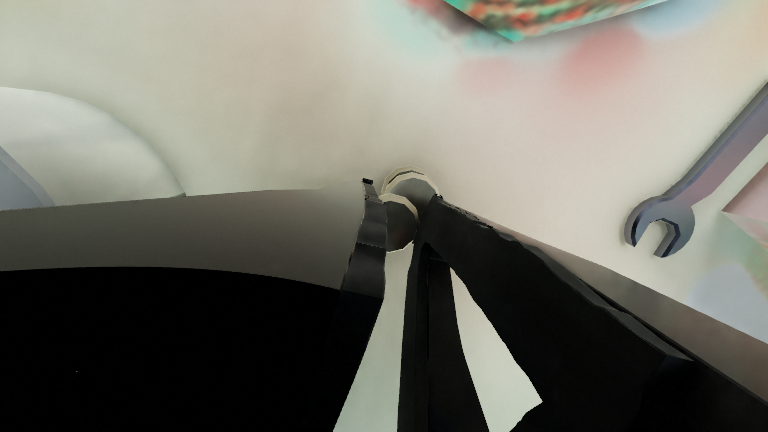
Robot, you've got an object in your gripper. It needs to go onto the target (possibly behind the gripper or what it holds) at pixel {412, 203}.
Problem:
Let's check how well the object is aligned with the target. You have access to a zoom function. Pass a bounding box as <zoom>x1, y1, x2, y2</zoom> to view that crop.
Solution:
<zoom>290, 120, 490, 320</zoom>
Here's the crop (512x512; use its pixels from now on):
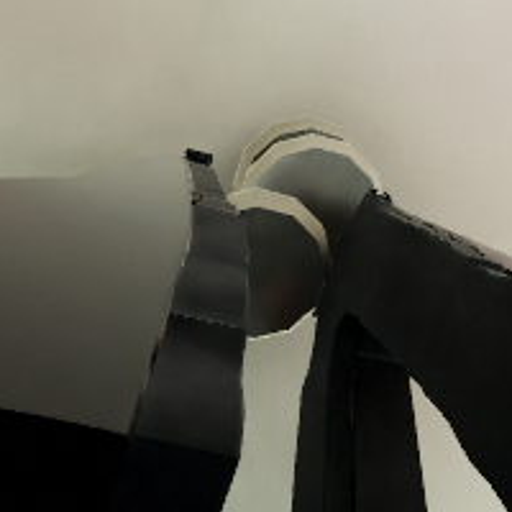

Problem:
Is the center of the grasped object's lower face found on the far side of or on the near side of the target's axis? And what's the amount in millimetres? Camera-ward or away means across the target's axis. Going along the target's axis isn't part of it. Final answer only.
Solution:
1.9 mm to the far side

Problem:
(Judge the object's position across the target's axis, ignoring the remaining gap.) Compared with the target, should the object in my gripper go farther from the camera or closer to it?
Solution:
It should go closer to the camera.

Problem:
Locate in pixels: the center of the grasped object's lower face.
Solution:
(253, 258)

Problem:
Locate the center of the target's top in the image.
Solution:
(314, 212)

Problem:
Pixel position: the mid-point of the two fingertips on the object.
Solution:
(266, 230)

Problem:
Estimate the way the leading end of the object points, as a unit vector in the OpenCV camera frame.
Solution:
[-0.04, -0.33, 0.94]

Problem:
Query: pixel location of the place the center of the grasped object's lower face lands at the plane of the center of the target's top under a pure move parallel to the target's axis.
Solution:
(252, 252)
